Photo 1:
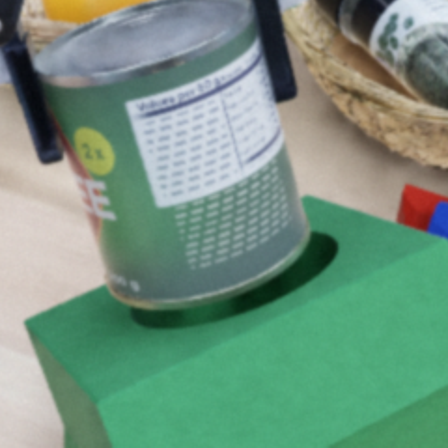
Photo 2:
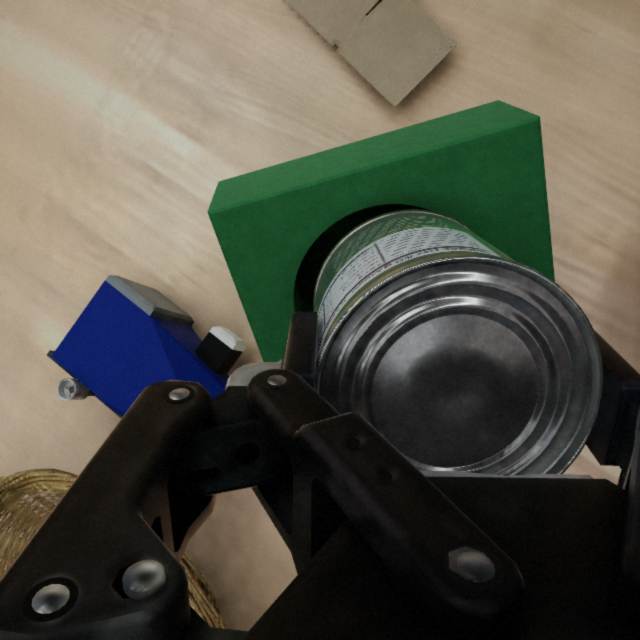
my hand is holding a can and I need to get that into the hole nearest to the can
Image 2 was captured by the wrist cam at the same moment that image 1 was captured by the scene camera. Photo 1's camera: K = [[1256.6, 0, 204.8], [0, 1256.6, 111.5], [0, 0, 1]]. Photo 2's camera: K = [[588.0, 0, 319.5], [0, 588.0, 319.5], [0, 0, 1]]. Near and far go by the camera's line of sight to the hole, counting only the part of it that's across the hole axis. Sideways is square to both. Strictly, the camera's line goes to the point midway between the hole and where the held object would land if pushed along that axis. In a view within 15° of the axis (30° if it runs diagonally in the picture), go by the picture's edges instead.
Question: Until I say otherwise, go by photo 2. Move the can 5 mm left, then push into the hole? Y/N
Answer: No. Swing the can's tail end 9° away from the camera, pivoting on its leading end. Then make that move, and guide it straight in.
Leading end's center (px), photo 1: (208, 253)
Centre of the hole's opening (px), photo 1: (233, 277)
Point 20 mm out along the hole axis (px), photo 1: (213, 219)
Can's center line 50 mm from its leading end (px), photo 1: (165, 109)
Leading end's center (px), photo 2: (407, 304)
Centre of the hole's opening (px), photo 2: (388, 296)
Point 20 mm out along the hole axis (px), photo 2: (397, 321)
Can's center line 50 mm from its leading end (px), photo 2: (435, 358)
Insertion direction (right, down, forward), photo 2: [-0.06, -0.46, 0.89]
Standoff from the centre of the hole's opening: 11 mm
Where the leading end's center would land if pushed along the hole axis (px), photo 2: (402, 291)
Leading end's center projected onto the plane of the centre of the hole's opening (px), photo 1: (218, 284)
